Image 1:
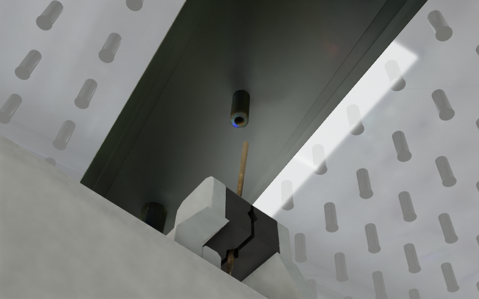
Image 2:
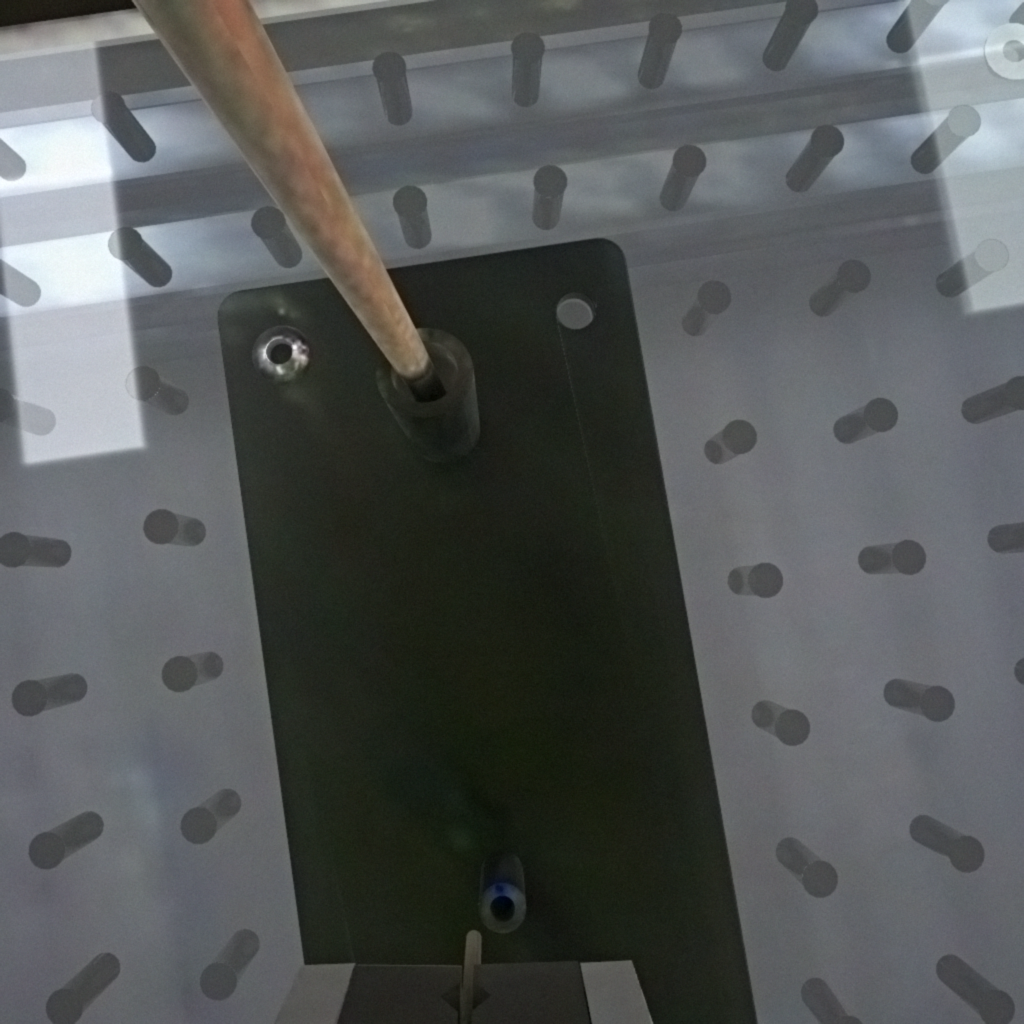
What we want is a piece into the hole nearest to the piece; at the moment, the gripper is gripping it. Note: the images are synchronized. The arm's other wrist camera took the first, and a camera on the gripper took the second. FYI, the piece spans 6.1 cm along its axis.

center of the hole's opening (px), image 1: [239, 120]
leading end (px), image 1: [246, 143]
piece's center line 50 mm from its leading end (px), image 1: [232, 250]
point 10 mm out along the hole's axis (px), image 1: [237, 136]
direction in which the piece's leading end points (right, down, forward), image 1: [0.09, -0.62, 0.78]
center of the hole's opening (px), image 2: [502, 909]
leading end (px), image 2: [473, 937]
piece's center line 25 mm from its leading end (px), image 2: [469, 1018]
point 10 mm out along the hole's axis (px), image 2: [502, 936]
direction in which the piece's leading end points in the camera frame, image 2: [-0.03, 0.14, 0.99]
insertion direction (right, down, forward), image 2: [-0.01, 0.08, 1.00]
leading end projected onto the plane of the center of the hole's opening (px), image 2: [475, 909]
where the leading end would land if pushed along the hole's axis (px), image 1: [247, 126]
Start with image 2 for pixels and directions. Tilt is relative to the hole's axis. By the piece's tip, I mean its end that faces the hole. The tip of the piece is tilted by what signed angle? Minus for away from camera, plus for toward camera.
-3°
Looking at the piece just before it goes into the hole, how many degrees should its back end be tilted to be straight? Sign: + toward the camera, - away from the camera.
-3°
